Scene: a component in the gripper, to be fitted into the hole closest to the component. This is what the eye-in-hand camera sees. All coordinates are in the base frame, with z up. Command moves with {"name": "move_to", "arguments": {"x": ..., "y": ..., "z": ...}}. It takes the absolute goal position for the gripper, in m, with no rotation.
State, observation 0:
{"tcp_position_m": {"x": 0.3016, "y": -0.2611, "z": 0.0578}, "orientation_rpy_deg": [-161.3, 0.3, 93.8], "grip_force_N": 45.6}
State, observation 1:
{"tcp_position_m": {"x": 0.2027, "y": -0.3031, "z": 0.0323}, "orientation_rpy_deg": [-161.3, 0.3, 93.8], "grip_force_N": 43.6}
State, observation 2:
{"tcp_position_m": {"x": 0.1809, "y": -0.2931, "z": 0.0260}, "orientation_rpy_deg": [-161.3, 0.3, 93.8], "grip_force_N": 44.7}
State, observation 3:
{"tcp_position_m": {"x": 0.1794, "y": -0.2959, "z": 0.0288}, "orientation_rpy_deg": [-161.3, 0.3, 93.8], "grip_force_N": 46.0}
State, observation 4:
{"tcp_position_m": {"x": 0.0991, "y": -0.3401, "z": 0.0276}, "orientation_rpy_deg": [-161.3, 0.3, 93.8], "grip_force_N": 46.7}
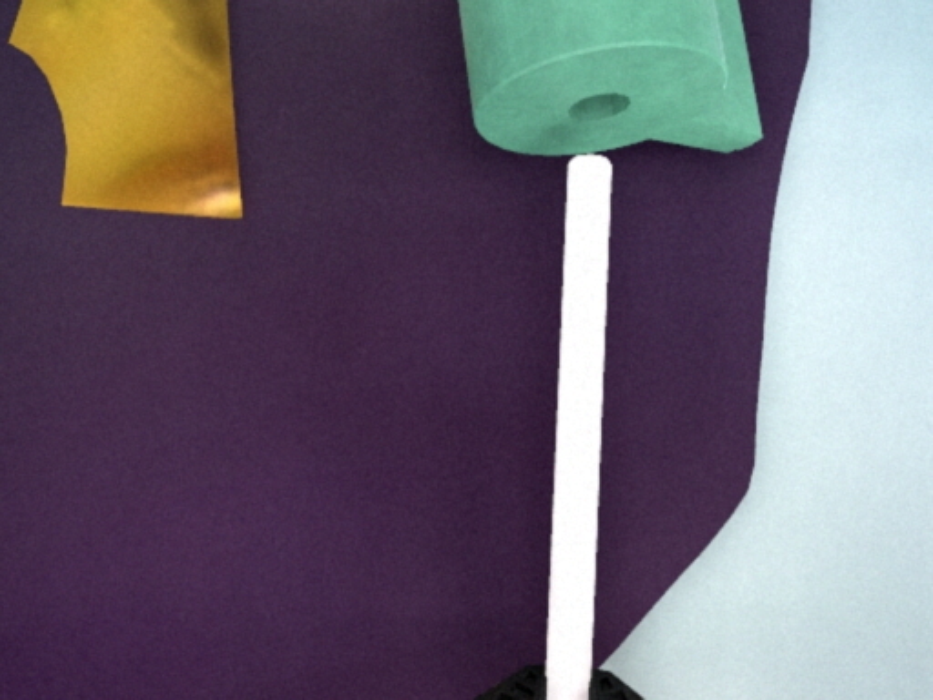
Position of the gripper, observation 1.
{"x": 0.2027, "y": -0.3031, "z": 0.0323}
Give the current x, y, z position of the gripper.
{"x": 0.0991, "y": -0.3401, "z": 0.0276}
